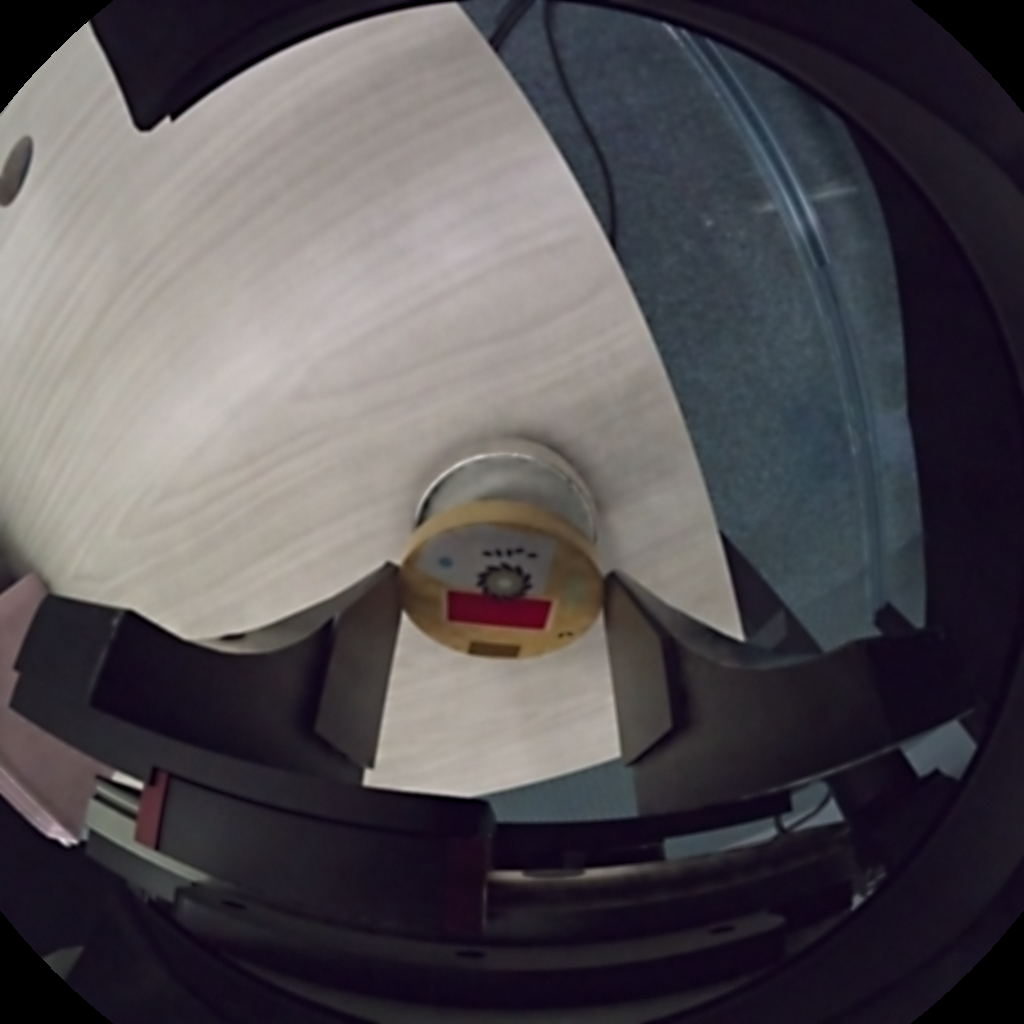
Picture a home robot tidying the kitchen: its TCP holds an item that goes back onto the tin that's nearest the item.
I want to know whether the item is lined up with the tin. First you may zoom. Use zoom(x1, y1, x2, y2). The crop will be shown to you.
zoom(360, 370, 690, 700)
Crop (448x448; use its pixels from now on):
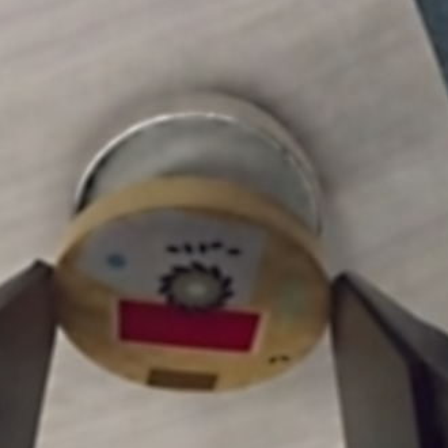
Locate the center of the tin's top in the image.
(195, 234)
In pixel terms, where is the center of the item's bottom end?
(191, 288)
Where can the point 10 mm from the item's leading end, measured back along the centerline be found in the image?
(189, 318)
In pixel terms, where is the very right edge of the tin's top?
(321, 238)
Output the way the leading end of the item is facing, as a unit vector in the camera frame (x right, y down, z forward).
[0.03, -0.61, 0.79]
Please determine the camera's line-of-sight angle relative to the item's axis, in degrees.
47
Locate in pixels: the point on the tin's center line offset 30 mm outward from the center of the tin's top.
(192, 296)
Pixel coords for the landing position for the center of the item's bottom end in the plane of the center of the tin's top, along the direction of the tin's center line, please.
(192, 266)
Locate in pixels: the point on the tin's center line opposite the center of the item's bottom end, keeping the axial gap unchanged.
(194, 254)
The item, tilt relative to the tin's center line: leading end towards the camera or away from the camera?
Towards
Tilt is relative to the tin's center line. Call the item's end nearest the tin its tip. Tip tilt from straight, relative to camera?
14° toward the camera.
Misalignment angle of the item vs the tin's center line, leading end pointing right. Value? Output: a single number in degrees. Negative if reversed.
+1
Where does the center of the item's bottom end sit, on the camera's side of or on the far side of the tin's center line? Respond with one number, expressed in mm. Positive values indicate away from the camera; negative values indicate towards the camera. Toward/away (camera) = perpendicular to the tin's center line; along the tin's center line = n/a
+10
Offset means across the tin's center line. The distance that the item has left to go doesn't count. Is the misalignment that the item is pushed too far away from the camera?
Yes
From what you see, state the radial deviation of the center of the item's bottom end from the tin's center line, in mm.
10
